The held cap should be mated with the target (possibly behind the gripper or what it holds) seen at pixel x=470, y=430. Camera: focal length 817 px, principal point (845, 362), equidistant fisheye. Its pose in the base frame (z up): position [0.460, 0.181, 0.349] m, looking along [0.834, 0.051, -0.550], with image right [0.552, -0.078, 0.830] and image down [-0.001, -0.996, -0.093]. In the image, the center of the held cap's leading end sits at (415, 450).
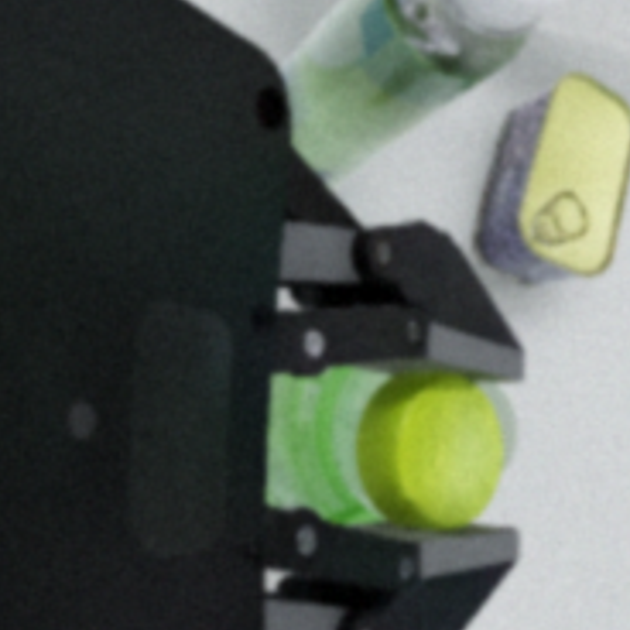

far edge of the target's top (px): (517, 428)
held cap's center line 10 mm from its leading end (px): (449, 451)
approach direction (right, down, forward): [-0.83, 0.09, 0.55]
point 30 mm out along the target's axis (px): (544, 425)
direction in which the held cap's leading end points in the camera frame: [-0.95, 0.05, 0.32]
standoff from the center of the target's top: 15.2 mm
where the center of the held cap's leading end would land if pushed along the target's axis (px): (385, 450)
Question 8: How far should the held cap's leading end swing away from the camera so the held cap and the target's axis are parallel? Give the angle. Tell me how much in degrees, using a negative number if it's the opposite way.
14.7
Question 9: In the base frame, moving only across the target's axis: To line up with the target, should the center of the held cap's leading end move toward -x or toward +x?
+x
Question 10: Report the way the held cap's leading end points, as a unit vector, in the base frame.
[-0.25, 0.04, -0.97]
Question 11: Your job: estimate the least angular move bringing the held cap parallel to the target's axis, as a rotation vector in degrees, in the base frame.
[-3, -15, 0]
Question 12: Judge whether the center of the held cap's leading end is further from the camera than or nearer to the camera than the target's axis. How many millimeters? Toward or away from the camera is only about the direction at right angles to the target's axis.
nearer, 22.0 mm
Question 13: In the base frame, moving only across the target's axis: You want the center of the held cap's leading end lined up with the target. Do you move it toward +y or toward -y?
+y
